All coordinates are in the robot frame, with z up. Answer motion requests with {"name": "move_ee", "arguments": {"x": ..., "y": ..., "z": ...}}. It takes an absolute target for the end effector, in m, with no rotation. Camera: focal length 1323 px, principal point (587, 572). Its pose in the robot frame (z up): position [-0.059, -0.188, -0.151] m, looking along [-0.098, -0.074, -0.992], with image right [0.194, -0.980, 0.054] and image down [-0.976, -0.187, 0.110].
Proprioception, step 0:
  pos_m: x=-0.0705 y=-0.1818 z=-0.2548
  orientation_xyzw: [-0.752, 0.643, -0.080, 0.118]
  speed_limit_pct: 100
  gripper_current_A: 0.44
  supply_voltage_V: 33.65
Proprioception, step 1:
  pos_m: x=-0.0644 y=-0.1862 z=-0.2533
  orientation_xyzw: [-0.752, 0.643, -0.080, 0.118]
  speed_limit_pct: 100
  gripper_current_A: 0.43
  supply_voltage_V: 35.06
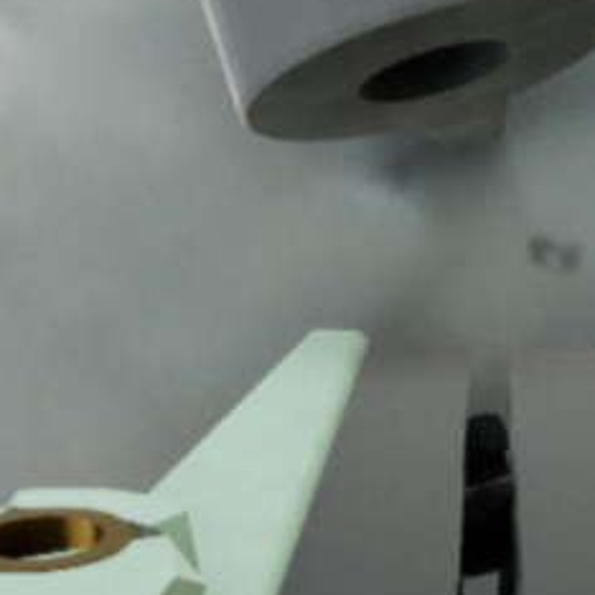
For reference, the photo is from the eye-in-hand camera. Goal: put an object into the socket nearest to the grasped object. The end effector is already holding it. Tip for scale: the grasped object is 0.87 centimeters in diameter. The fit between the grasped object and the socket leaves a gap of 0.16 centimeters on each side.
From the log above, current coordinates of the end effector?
x=-0.0644 y=-0.1862 z=-0.2533
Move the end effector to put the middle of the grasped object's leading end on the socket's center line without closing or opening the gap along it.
{"name": "move_ee", "arguments": {"x": -0.0619, "y": -0.1909, "z": -0.2553}}
